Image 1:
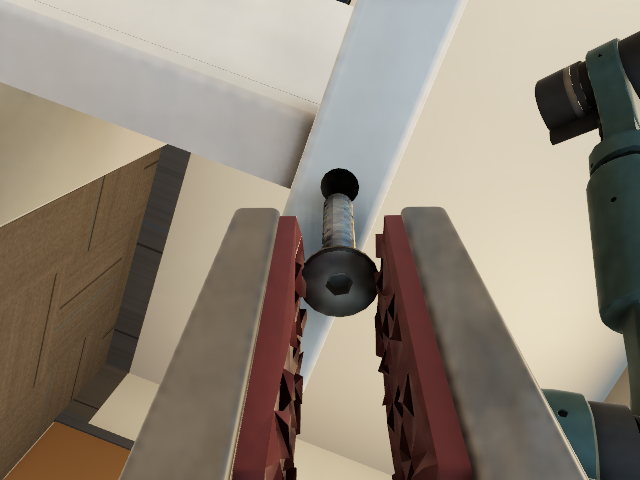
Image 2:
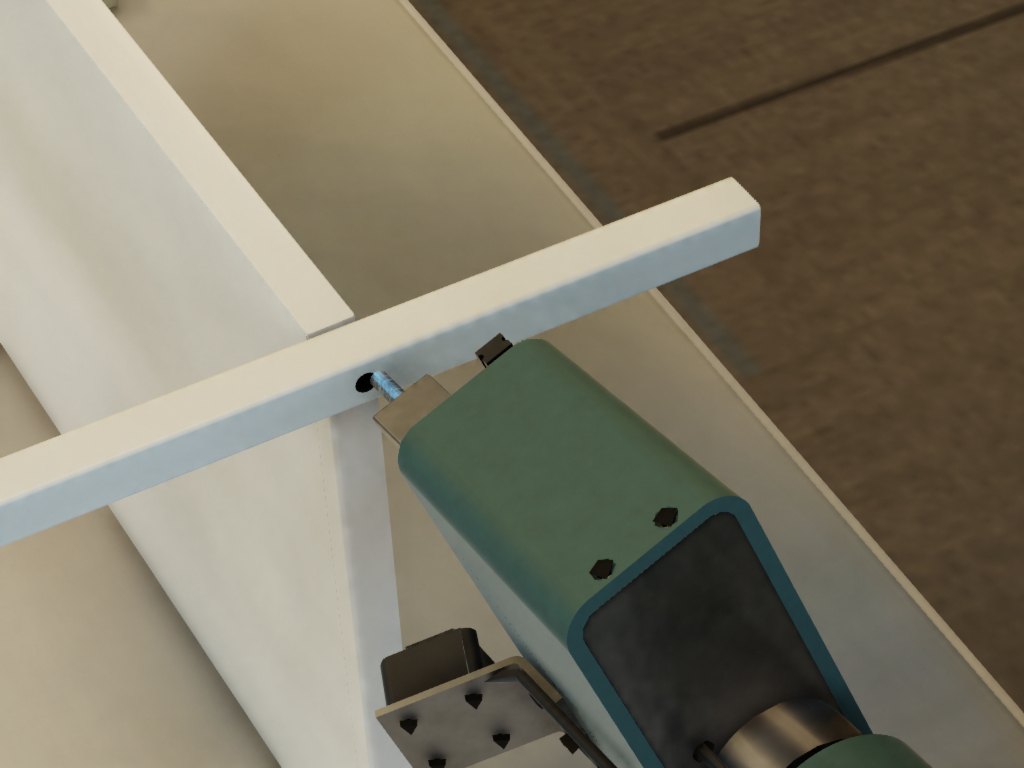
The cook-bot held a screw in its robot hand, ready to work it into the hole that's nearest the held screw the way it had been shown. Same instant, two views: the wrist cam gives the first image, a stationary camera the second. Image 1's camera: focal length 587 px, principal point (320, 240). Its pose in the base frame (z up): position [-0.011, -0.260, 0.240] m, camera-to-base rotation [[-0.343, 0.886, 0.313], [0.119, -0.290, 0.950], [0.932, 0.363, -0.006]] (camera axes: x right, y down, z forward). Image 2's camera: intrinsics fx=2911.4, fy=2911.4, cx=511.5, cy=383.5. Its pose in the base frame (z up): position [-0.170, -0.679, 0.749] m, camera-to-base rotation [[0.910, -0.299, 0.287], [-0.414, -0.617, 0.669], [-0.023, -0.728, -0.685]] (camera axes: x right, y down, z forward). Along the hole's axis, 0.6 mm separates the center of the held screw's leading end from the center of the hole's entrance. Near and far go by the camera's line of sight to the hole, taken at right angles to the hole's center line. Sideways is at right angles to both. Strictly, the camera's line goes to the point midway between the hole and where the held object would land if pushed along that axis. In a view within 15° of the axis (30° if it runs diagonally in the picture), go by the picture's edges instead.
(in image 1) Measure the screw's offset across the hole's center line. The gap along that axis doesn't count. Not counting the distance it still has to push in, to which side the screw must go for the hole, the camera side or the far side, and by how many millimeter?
To the camera side, 2.9 mm.

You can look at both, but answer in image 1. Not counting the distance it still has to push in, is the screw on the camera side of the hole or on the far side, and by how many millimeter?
On the far side, 2.9 mm.

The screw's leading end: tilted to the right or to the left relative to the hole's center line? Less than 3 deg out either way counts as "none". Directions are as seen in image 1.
left

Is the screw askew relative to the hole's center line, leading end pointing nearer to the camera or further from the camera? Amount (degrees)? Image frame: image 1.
1 deg nearer

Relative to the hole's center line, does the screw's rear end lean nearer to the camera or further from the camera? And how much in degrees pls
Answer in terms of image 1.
1 deg further

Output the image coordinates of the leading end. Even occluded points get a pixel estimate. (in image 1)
(337, 205)

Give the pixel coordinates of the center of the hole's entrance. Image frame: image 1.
(339, 187)

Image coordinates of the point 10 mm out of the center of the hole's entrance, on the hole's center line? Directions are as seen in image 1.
(331, 206)

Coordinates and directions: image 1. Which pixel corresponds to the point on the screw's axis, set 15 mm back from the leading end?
(338, 245)

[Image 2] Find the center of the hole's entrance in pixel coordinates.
(366, 382)

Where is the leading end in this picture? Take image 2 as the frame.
(377, 377)

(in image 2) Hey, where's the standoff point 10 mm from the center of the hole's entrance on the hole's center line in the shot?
(384, 405)

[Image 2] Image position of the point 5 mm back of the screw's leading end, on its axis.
(386, 386)

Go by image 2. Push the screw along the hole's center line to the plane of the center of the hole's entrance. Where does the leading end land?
(376, 376)

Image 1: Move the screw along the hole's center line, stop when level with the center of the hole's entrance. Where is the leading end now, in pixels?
(338, 204)

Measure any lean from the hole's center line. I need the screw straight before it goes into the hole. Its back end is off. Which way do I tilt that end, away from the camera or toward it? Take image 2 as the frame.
Away from the camera.

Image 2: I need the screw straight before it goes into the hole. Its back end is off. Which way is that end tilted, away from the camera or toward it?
Toward the camera.
